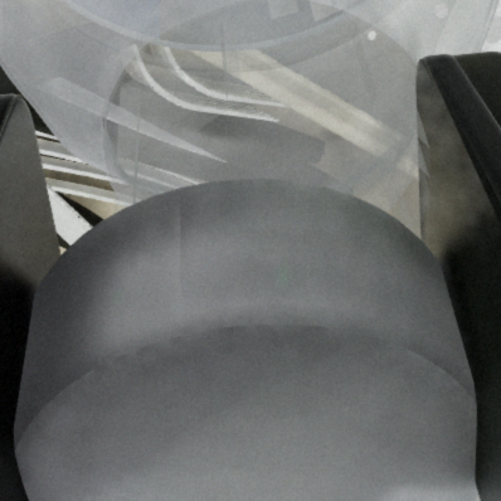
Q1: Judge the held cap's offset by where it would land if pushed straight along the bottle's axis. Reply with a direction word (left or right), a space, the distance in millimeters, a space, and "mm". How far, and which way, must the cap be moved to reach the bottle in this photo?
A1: right 3 mm

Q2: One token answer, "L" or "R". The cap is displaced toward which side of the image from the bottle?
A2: L

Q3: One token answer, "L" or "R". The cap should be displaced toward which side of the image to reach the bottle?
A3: R

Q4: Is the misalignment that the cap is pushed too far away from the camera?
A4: Yes

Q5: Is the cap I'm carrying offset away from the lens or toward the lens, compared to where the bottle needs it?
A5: It's offset away from the lens.

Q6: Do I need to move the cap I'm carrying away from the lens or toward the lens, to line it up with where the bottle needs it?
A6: I need to move it toward the lens.
